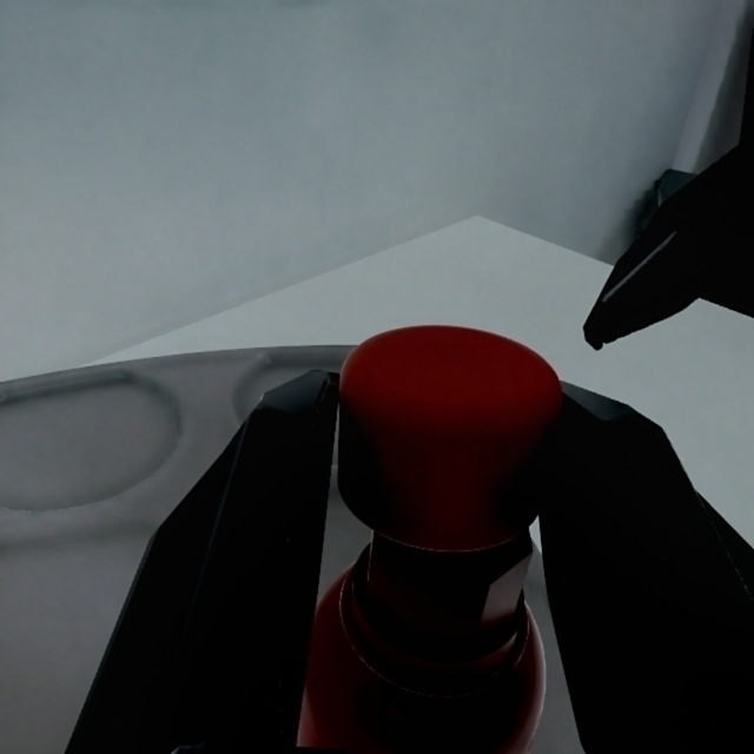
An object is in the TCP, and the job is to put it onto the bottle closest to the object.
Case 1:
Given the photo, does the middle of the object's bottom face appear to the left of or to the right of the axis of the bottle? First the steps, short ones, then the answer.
Leading end at (438, 483), bottle at (452, 518)
Gap along the axis ≈ 4.6 mm
Pushed straight on, it lands at (434, 505)
Its miss has a component of 19.8 px left
Scale that way ≈ 6.62 px/mm
Offset = 19.8 / 6.62 = 3.0 mm
Answer: Left
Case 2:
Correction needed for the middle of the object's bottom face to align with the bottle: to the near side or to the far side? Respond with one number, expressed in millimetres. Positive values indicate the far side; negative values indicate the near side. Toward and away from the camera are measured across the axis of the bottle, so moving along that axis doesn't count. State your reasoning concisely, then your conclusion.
Leading end at (438, 483), bottle at (452, 518)
Gap along the axis ≈ 4.6 mm
Pushed straight on, it lands at (434, 505)
Its miss has a component of 8.5 px to the far side
Scale that way ≈ 4.65 px/mm
Offset = 8.5 / 4.65 = 1.8 mm
Answer: -1.8
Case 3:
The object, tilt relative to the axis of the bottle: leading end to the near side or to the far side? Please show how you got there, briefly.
If it were straight, the object would be seen about 48° from end-on
It's seen about 54° from end-on
Its top leans 54 - 48 = 6° to the far side, so its leading end points to the near side
Answer: Near side
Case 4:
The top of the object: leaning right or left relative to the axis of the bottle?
Left
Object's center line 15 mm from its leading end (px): (448, 396)
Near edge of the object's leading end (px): (423, 550)
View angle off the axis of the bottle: 45°
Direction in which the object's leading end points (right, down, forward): [-0.05, 0.89, 0.46]
